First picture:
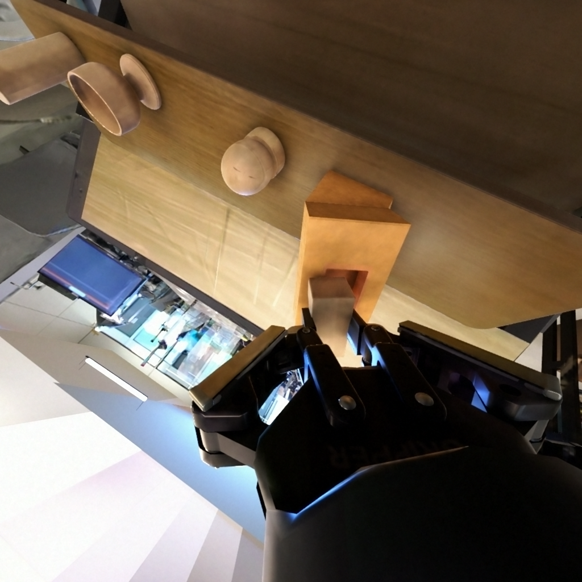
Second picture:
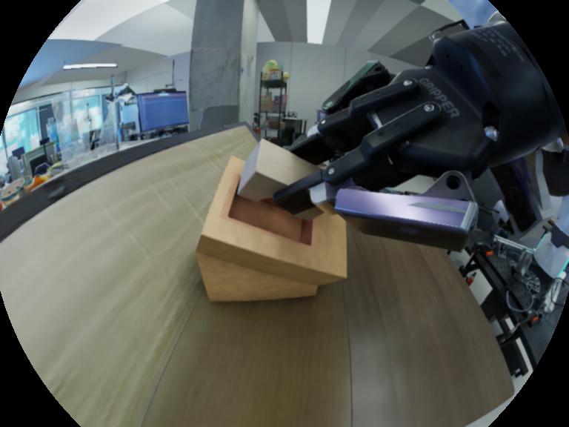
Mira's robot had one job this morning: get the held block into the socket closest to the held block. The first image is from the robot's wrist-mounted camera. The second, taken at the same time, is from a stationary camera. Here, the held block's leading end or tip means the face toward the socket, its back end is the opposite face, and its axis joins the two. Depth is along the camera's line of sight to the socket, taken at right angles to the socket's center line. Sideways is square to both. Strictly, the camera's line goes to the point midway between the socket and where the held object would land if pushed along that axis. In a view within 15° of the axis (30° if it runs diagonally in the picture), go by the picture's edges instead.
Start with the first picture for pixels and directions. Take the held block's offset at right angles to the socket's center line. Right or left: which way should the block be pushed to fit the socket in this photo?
It should be pushed to the right.
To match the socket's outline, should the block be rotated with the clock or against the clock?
with
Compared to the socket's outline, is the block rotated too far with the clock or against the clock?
against
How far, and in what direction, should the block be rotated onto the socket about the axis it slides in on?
5 degrees clockwise
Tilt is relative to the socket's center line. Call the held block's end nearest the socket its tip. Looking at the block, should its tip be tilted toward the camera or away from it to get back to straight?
toward
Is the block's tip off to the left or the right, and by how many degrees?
The left, 2°
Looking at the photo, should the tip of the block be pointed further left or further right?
It should be pointed further right.
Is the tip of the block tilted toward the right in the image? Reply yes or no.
no
